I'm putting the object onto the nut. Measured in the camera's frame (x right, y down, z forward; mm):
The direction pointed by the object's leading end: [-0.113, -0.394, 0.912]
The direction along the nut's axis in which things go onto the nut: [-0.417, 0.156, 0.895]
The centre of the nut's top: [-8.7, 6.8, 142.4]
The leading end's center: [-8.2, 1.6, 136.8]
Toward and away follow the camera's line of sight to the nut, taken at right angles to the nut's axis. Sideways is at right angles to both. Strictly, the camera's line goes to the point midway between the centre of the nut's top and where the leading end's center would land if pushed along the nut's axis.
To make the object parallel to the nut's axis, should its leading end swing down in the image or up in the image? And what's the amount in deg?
25° down
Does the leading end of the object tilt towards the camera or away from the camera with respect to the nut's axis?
away
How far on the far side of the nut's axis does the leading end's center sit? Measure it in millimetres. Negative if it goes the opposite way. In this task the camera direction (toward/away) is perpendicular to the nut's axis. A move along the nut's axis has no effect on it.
-0.6
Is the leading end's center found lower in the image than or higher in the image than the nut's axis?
higher
